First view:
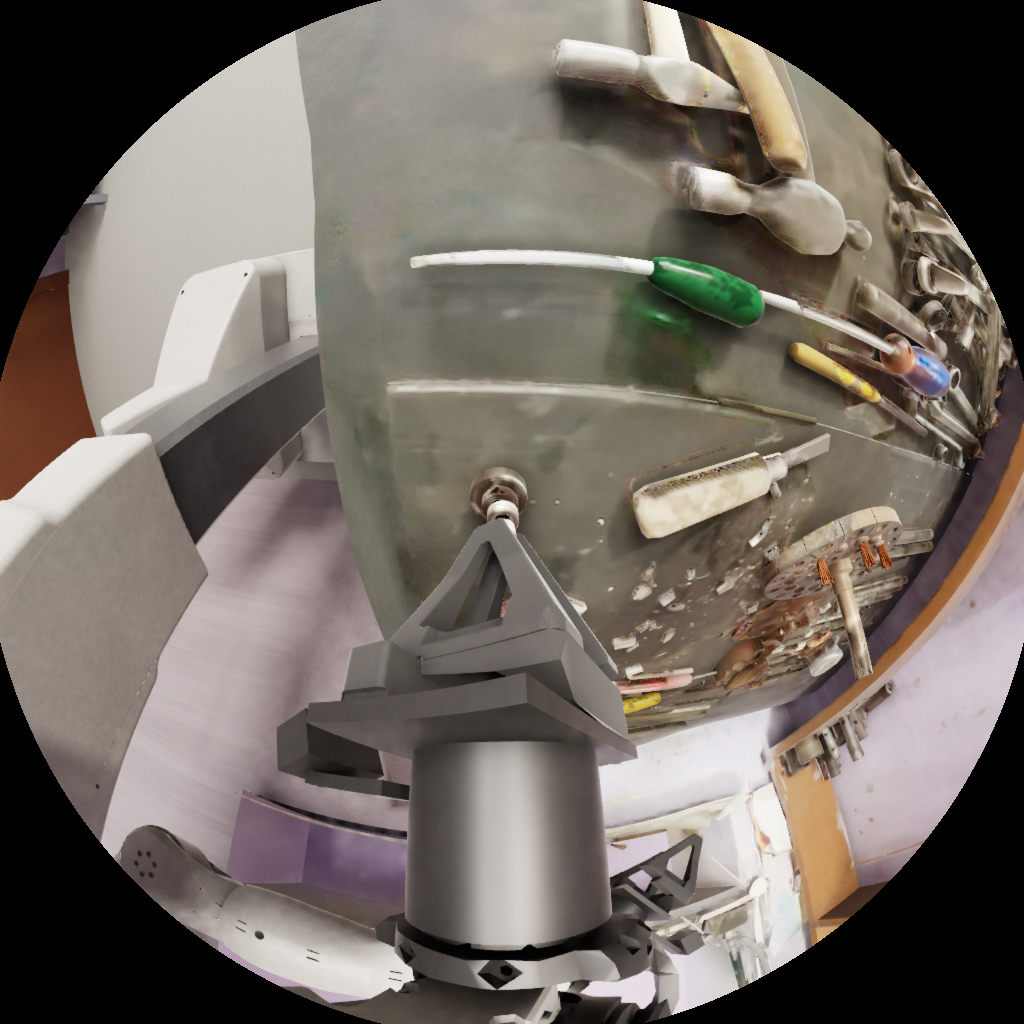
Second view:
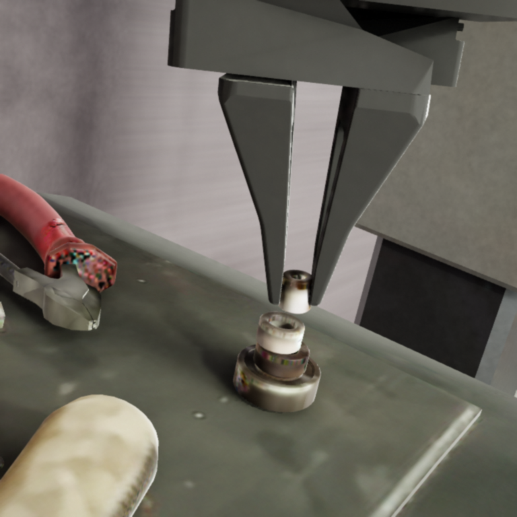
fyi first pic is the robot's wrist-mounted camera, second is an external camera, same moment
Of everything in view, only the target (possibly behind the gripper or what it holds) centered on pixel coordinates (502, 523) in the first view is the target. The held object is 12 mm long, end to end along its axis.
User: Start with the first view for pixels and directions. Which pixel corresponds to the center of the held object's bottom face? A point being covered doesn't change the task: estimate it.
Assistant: (502, 526)
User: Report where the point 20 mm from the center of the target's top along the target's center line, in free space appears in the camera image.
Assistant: (502, 550)
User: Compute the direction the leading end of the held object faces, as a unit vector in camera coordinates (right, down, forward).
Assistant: [-0.08, -0.64, 0.76]
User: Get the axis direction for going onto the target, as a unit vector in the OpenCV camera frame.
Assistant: [-0.03, -0.59, 0.81]
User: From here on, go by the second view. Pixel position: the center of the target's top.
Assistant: (282, 320)
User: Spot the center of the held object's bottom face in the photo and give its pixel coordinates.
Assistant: (293, 307)
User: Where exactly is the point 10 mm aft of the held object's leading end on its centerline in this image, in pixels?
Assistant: (297, 280)
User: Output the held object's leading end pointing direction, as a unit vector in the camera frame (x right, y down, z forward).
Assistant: [-0.10, 0.92, 0.37]
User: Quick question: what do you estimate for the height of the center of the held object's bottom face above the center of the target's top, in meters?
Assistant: 0.006
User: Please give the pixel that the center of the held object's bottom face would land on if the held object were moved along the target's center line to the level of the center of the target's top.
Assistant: (289, 324)
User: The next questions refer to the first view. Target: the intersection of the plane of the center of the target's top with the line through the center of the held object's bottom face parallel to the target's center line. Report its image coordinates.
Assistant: (502, 518)
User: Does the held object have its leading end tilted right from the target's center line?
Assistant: no
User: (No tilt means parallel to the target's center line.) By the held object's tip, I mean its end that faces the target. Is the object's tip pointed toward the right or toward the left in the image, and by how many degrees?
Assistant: Toward the left, 3°
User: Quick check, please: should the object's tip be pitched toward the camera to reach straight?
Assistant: No
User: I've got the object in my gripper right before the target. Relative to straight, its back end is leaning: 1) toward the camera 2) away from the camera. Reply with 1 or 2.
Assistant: 2
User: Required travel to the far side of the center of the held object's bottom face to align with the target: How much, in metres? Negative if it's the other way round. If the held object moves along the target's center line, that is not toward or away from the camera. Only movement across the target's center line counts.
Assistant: 0.003
